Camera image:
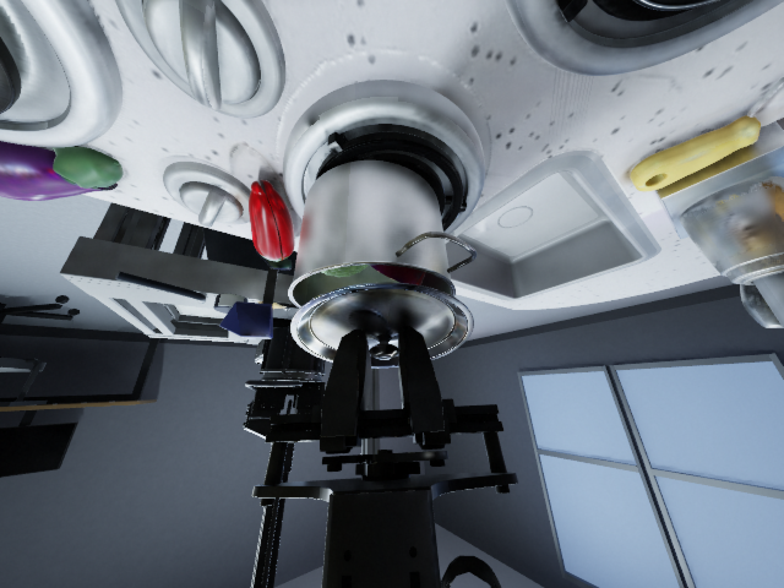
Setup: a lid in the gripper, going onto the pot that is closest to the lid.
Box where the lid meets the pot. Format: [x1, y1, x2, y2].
[200, 80, 560, 440]
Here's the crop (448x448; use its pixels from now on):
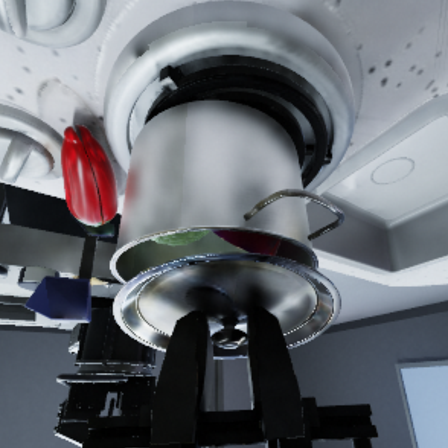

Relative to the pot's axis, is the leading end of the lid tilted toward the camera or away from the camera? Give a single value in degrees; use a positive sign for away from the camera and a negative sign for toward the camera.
14

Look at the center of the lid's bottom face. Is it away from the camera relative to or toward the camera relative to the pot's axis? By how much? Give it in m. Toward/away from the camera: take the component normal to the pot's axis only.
Away, 0.0017 m

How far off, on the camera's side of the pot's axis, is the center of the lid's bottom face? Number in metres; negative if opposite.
-0.0017

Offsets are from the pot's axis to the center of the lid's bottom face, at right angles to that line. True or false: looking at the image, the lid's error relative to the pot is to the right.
True

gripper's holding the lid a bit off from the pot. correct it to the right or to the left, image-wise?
to the left

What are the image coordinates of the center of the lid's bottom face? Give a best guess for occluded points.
[228, 310]

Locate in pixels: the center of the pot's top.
[217, 277]

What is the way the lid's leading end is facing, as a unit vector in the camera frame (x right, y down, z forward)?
[-0.04, -0.81, 0.59]

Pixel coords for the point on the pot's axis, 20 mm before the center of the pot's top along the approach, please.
[217, 319]

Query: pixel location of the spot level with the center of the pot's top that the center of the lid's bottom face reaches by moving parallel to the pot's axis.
[228, 278]

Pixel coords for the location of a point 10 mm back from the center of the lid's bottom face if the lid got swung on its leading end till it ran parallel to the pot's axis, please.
[229, 332]
